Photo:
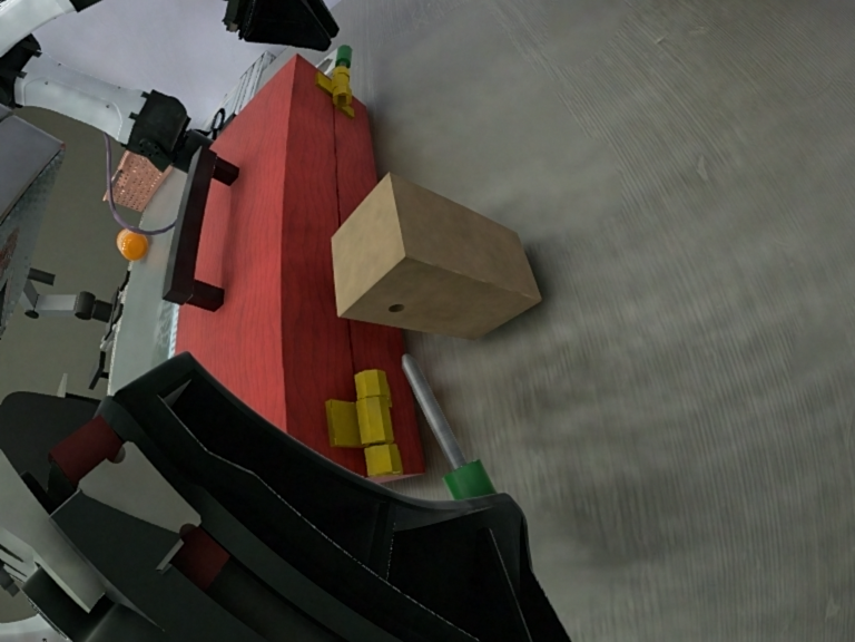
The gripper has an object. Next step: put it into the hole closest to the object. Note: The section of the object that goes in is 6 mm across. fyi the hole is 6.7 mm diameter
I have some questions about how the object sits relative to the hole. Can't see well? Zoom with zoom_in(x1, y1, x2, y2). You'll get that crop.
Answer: zoom_in(340, 270, 530, 460)
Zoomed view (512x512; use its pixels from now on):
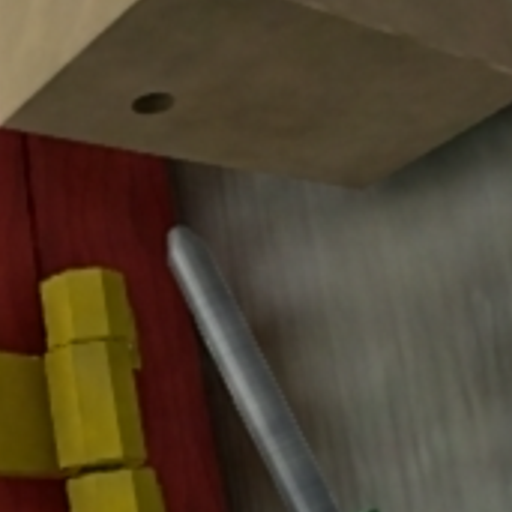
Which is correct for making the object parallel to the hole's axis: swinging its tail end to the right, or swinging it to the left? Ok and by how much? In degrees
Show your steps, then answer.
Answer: Leading end at (176, 230)
30 mm back along its center line: (266, 414)
If it were straight, that would be at (213, 432)
The difference has a component of 54.8 px to the right
At about 7.38 px/mm, that's 54.8 / 7.38 = 7.4 mm
Its tail end leans asin(7.4 / 30) = 14° that way, so its leading end points to the left
So: 14° left
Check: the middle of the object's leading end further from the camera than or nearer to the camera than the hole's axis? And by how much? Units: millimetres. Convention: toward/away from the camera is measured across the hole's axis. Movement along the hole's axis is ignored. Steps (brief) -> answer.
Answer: Leading end at (176, 230), hole at (153, 103)
Gap along the axis ≈ 18.7 mm
Pushed straight in, it lands at (156, 116)
Its miss has a component of 13.3 px further from the camera
Scale that way ≈ 3.07 px/mm
Offset = 13.3 / 3.07 = 4.3 mm
So: 4.3 mm further
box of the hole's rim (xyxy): [130, 92, 175, 114]
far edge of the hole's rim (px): (155, 113)
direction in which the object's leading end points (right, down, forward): [-0.42, -0.81, 0.41]
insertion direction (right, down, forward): [-0.19, -0.89, 0.42]
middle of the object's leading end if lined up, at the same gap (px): (173, 219)
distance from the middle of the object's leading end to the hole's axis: 4.3 mm
